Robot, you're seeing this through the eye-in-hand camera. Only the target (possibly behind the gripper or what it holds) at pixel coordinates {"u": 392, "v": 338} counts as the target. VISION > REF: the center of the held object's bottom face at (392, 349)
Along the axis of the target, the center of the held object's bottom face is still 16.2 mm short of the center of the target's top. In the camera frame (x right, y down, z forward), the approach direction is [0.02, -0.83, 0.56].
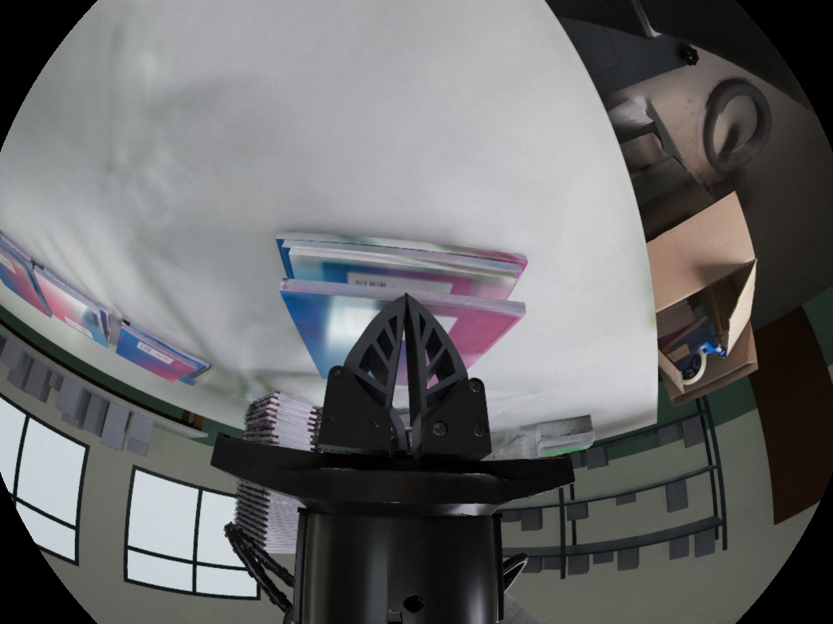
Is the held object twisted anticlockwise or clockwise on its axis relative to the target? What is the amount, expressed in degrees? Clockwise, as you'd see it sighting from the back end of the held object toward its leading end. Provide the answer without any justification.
1° clockwise
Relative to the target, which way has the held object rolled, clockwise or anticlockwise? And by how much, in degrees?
1° clockwise
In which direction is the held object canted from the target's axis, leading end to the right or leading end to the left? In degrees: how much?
1° left
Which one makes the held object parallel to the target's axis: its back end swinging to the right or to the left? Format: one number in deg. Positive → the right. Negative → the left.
-1
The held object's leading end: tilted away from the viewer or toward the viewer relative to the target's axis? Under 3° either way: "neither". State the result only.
Toward
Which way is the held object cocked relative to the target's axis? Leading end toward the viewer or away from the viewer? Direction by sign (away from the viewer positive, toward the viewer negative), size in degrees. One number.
-7
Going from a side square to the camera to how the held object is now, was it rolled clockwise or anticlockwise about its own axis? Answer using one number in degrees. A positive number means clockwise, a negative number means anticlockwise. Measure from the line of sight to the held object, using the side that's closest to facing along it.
4
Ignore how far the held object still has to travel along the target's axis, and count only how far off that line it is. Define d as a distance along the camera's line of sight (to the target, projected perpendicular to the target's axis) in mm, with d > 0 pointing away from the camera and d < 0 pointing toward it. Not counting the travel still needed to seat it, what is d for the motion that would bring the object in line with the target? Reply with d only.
11
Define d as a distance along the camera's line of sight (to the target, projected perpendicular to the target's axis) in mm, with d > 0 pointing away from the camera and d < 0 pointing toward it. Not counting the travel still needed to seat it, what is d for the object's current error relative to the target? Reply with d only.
-11
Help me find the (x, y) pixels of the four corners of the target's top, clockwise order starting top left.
(288, 253), (517, 279), (449, 382), (321, 371)
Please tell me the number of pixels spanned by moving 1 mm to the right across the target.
1.1
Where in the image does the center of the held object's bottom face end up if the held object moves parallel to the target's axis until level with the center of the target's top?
(393, 332)
